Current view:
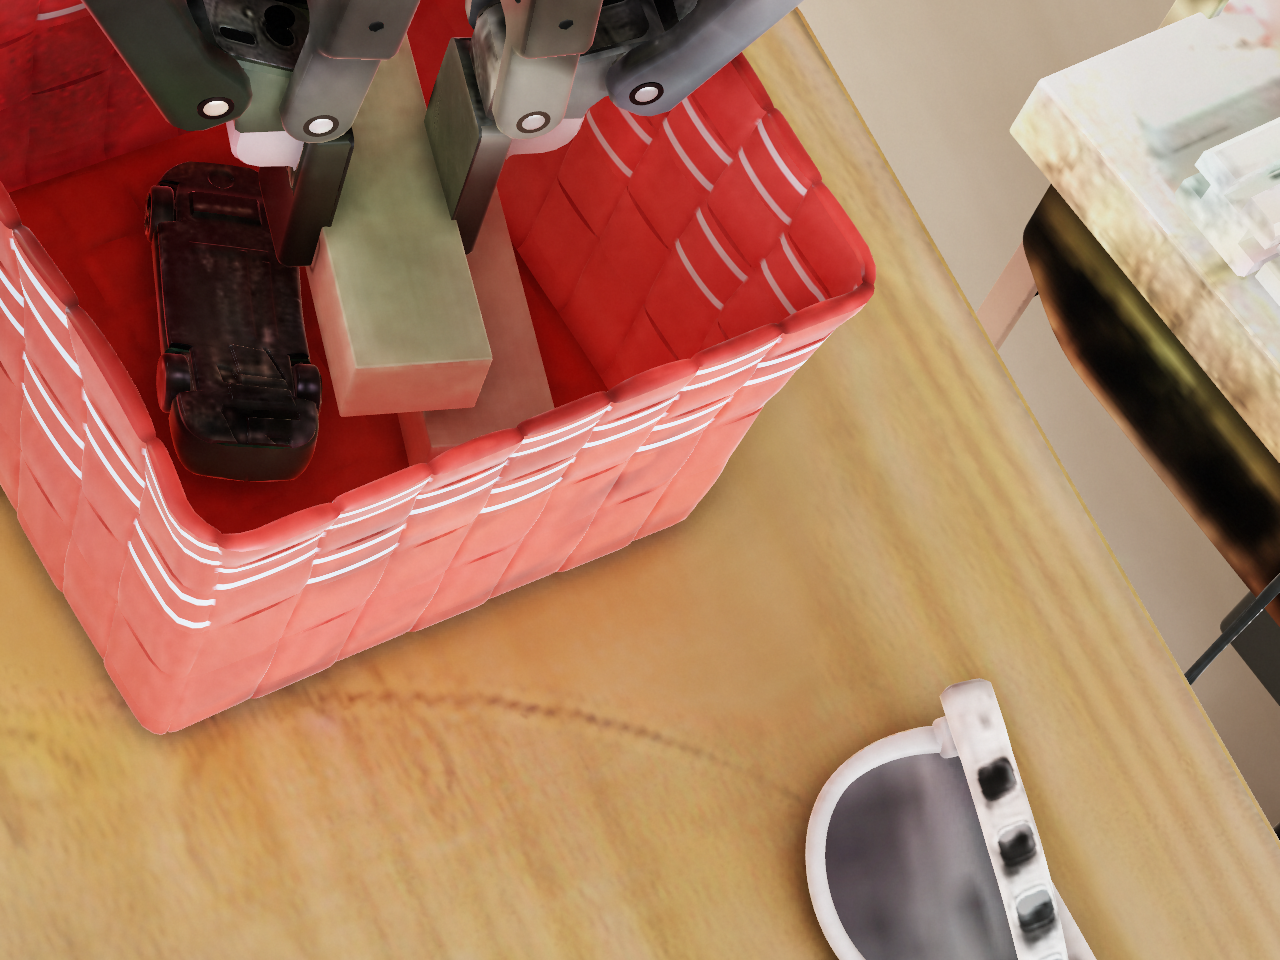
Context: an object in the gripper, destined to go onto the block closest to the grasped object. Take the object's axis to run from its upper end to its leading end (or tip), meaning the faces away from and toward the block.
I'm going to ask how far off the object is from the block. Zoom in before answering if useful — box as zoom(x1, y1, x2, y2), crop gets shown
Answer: zoom(0, 0, 660, 660)
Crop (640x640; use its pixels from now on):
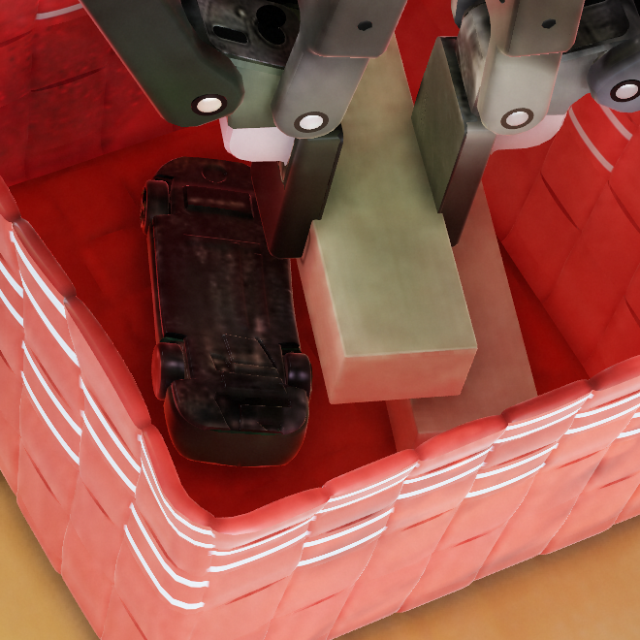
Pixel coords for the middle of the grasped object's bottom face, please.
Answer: [353, 227]
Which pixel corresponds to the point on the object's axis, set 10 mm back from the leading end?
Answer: [362, 195]
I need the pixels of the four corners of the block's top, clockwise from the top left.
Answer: [340, 110], [465, 108], [548, 426], [416, 434]
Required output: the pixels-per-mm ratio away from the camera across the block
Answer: 4.1
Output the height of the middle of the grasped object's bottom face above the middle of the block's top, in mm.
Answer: 18.2
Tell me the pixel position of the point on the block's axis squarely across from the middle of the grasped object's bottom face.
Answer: [463, 208]
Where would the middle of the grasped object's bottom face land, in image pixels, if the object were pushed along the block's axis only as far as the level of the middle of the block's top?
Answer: [334, 284]
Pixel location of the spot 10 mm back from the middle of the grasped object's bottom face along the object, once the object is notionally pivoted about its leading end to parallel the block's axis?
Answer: [363, 195]
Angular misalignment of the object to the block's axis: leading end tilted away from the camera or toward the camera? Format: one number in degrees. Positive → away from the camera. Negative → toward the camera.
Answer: 0
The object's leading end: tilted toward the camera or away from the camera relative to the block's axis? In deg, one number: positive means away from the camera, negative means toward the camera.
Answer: 0
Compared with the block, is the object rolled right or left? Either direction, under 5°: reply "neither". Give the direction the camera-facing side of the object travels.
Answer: neither
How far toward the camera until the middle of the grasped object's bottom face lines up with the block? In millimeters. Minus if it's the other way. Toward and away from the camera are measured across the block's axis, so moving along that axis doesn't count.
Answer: -13.0
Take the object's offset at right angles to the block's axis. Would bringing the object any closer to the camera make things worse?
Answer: Yes
